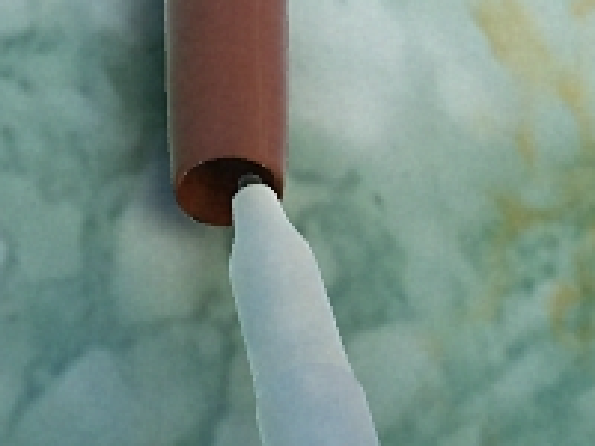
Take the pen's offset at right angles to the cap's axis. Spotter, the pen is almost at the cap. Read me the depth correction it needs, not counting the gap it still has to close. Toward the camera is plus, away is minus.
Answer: -5 mm
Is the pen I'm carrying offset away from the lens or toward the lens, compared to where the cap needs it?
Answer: It's offset toward the lens.
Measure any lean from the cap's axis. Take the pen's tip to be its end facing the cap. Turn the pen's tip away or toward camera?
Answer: toward
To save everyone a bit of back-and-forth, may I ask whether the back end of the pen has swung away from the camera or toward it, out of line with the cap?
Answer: Toward
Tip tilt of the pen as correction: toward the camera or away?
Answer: As correction, the tip should be tilted 7.7° toward the camera.
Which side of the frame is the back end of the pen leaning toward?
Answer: Right
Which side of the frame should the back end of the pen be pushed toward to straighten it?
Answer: Left
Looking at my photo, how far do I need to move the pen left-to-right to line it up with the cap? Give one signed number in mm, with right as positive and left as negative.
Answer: -2 mm
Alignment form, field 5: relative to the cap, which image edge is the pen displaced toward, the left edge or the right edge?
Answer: Right edge
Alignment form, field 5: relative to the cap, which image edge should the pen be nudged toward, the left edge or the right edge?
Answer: Left edge
